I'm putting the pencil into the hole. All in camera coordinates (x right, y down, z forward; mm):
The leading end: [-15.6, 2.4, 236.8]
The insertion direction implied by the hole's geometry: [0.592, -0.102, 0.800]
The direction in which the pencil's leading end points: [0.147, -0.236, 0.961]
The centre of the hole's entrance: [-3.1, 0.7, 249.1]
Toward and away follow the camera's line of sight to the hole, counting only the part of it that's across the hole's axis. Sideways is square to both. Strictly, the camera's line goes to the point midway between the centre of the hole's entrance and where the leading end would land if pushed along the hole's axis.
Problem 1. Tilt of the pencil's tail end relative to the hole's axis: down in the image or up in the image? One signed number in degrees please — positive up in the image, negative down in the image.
-12
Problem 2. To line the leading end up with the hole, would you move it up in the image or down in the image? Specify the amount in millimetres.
0 mm
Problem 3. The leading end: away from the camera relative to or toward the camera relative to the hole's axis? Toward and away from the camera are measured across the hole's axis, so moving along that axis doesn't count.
Away
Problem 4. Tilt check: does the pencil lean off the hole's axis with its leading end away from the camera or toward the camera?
Away
